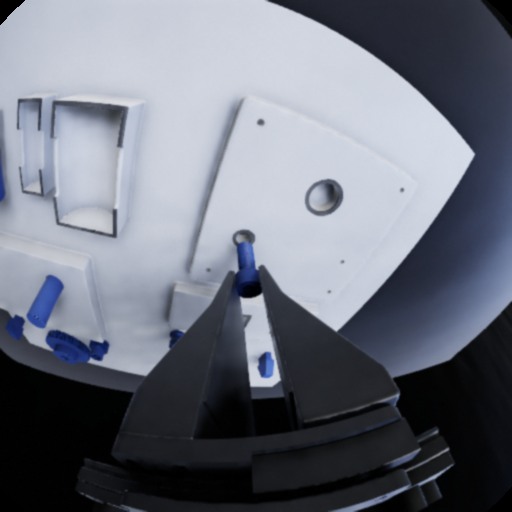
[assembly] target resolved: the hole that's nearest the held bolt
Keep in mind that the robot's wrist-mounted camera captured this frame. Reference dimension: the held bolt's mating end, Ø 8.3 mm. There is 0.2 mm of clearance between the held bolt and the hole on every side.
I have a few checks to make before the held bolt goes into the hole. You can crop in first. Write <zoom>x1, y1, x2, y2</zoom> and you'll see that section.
<zoom>200, 210, 300, 310</zoom>
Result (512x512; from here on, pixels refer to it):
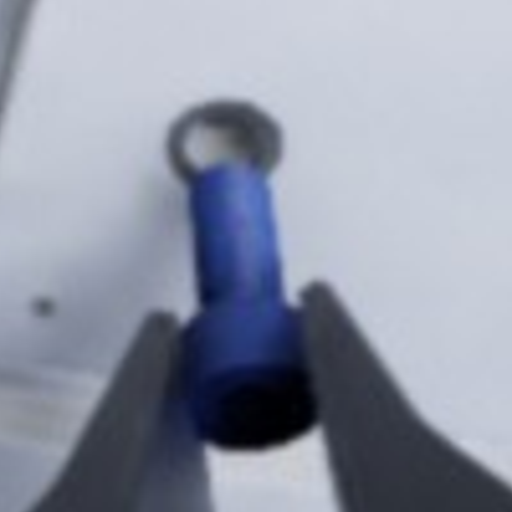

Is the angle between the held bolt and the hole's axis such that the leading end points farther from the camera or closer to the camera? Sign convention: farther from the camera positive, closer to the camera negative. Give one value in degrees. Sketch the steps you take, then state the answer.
If it were straight, the held bolt would be seen about 39° from end-on
It's seen about 43° from end-on
Its tail end leans 43 - 39 = 4° farther from the camera, so its leading end points closer to the camera
So: -4

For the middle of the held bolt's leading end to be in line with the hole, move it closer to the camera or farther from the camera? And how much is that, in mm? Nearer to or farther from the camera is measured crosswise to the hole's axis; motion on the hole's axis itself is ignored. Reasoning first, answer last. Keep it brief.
Leading end at (229, 192), hole at (224, 147)
Gap along the axis ≈ 8.1 mm
Pushed straight in, it lands at (224, 145)
Its miss has a component of 2.9 px closer to the camera
Scale that way ≈ 7.4 px/mm
Offset = 2.9 / 7.4 = 0.4 mm
So: Farther, 0.4 mm

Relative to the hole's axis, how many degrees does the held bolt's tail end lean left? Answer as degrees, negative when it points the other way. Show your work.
Leading end at (229, 192)
20 mm back along its center line: (245, 340)
If it were straight, that would be at (244, 330)
The difference has a component of 0.6 px right
At about 11.01 px/mm, that's 0.6 / 11.01 = 0.1 mm
Its tail end leans asin(0.1 / 20) = 0° that way
So: 0
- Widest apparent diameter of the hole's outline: 82 px
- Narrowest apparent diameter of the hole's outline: 65 px
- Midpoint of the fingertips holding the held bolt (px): (256, 353)
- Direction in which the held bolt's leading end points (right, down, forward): [-0.11, -0.70, 0.71]
